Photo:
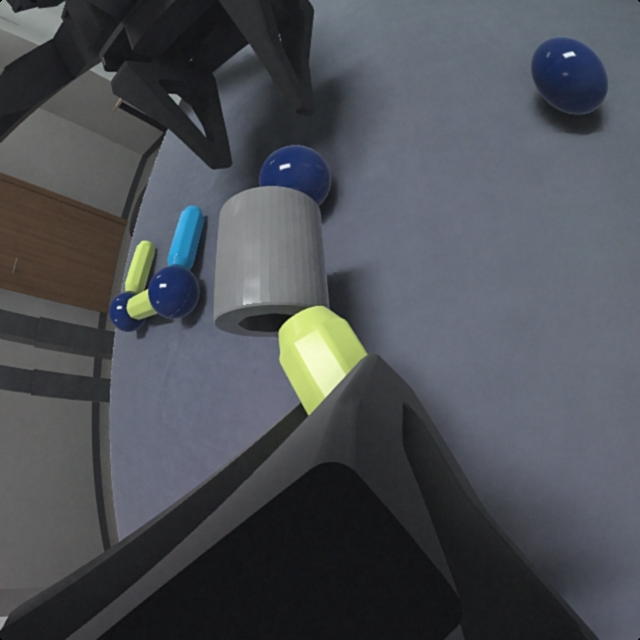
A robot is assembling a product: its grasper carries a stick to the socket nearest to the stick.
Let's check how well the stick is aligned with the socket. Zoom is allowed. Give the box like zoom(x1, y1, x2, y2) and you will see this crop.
zoom(210, 200, 500, 490)
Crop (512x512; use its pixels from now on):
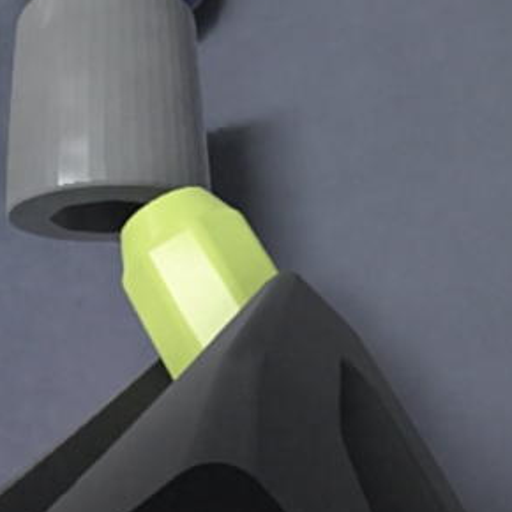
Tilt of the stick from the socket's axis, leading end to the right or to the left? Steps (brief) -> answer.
Leading end at [163, 215]
10 mm back along its center line: [198, 275]
If it were straight, that would be at [168, 286]
The difference has a component of 29.9 px to the right
At about 7.4 px/mm, that's 29.9 / 7.4 = 4.0 mm
Its back end leans asin(4.0 / 10) = 24° that way, so its leading end points to the left
Answer: Left
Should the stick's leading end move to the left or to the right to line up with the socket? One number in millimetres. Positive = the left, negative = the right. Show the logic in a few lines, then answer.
Leading end at [163, 215], socket at [109, 218]
Gap along the axis ≈ 3.9 mm
Pushed straight in, it lands at [162, 189]
Its miss has a component of 53.8 px to the right
Scale that way ≈ 6.51 px/mm
Offset = 53.8 / 6.51 = 8.3 mm
Answer: 8.3
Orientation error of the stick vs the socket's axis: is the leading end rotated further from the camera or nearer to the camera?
Further
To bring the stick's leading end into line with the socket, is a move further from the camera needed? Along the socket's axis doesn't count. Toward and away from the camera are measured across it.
Yes
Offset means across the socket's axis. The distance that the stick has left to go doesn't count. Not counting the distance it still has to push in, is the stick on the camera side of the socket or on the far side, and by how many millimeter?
On the camera side, 13.7 mm.
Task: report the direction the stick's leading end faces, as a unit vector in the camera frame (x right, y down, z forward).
[-0.48, -0.80, 0.36]
